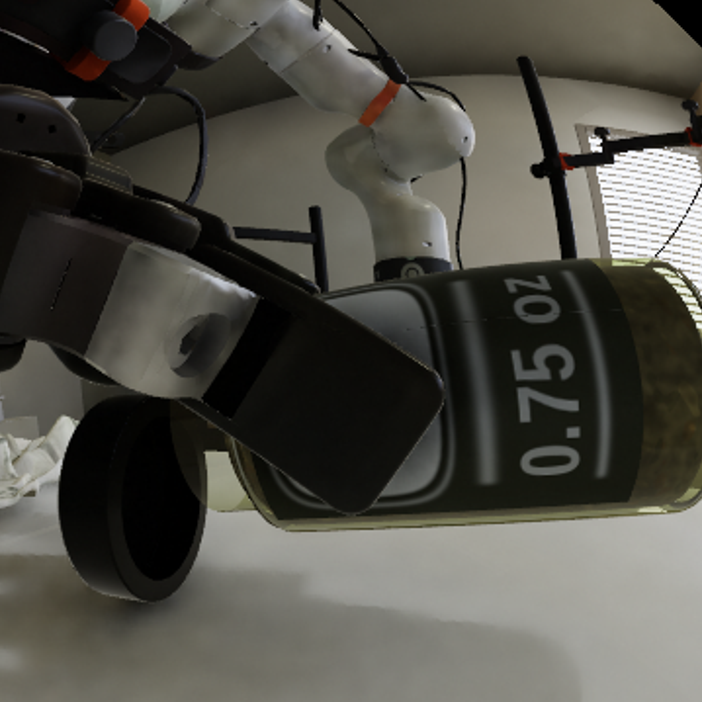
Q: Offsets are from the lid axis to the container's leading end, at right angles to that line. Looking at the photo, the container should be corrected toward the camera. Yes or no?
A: Yes
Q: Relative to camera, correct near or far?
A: Near
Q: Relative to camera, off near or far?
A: Far
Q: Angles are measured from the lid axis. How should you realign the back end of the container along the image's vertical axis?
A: Tilt it down
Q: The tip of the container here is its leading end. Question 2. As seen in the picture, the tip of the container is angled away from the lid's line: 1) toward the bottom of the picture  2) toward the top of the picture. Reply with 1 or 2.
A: 1
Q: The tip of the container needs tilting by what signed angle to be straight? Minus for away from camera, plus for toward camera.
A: +7.7°
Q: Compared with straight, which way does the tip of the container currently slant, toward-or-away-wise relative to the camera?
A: Away from the camera
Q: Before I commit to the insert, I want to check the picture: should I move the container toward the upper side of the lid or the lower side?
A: Move it toward the lower side in the picture.
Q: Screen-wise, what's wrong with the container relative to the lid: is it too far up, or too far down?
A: It's too far up on the screen.
